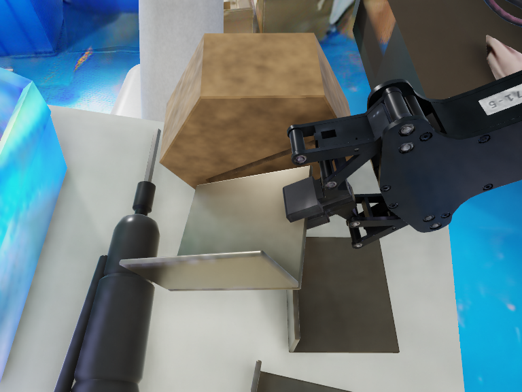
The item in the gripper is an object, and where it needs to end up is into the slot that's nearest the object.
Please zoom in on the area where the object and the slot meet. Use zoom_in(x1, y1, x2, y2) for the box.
zoom_in(170, 60, 400, 290)
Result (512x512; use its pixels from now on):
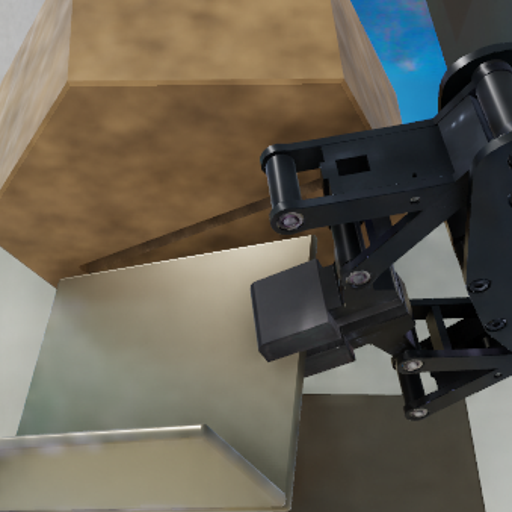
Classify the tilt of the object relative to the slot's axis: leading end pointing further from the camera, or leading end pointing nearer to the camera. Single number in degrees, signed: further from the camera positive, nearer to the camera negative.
-1
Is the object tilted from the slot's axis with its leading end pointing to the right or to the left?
right
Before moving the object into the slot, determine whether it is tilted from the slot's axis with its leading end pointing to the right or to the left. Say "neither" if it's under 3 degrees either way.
right
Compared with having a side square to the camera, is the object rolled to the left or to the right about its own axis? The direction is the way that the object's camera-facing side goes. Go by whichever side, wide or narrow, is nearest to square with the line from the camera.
left
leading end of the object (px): (178, 259)
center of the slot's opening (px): (201, 226)
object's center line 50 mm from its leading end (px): (144, 431)
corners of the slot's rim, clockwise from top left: (77, 266), (336, 172), (342, 181), (85, 273)
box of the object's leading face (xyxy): [60, 232, 315, 282]
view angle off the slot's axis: 53 degrees
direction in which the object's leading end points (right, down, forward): [0.15, -0.85, 0.50]
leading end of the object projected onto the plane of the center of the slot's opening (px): (178, 226)
